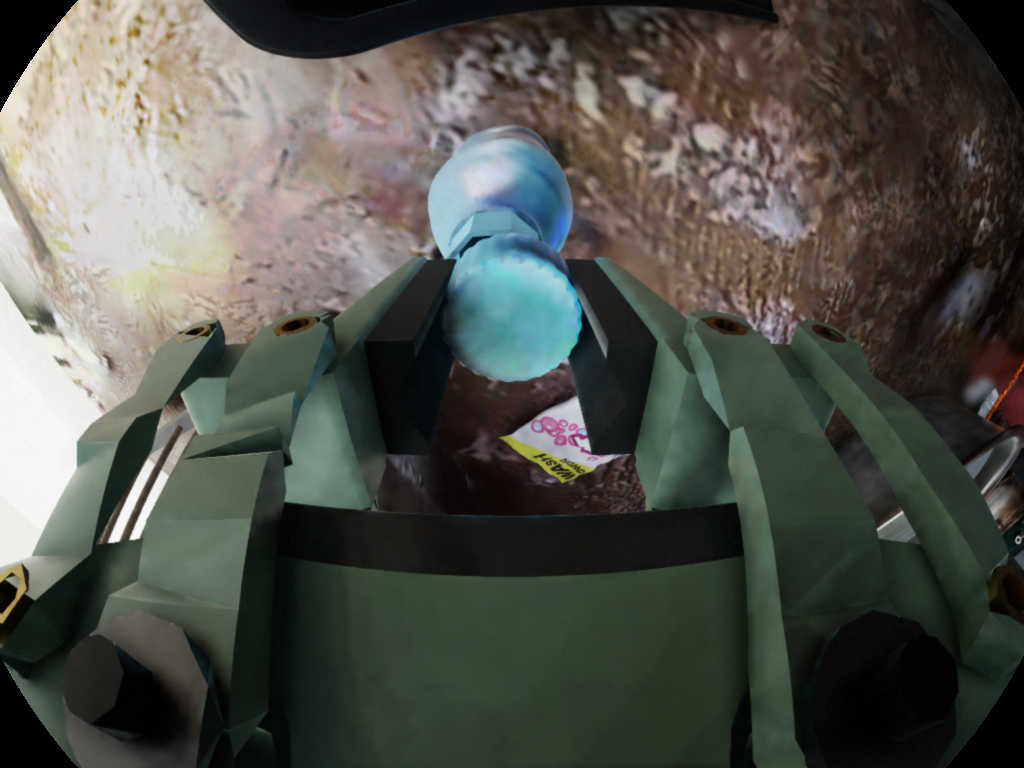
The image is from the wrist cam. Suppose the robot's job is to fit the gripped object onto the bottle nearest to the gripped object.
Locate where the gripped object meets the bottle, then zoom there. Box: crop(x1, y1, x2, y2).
crop(380, 140, 620, 380)
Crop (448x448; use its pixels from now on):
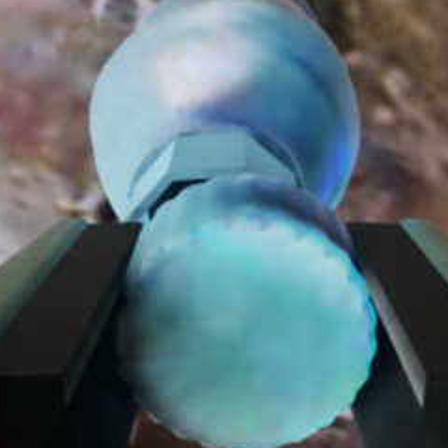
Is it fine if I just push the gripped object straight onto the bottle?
Not yet. Swing the gripped object's tail end 5 degrees away from the camera, pivoting on its leading end. Shift the gripped object 4.4 mm left and 2.9 mm toward the camera. Then guide it straight on.
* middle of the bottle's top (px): (214, 251)
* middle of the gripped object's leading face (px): (245, 282)
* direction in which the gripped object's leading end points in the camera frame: [0.00, -0.59, 0.81]
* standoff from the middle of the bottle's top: 3.5 mm
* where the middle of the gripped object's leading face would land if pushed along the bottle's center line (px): (244, 270)
